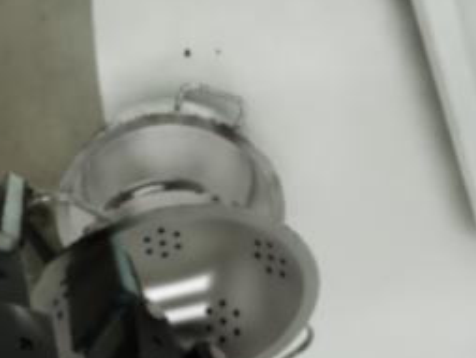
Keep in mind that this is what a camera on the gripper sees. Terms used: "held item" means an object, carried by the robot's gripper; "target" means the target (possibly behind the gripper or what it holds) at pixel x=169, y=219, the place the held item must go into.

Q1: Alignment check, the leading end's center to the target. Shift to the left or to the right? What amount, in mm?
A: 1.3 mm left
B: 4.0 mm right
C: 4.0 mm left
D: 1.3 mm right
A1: B
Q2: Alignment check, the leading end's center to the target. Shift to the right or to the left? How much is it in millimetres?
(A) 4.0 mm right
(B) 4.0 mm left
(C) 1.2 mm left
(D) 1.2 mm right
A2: A
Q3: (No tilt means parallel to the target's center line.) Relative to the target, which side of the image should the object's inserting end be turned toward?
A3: Right
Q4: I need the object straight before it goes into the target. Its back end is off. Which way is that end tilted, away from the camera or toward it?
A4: Away from the camera.
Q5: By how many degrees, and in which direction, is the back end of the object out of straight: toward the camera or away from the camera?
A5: 10°, away from the camera
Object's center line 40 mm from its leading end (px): x=177, y=316
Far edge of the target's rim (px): x=171, y=301
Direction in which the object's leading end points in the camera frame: [-0.12, -0.49, 0.87]
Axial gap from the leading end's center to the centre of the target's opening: 7.6 mm
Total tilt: 12°
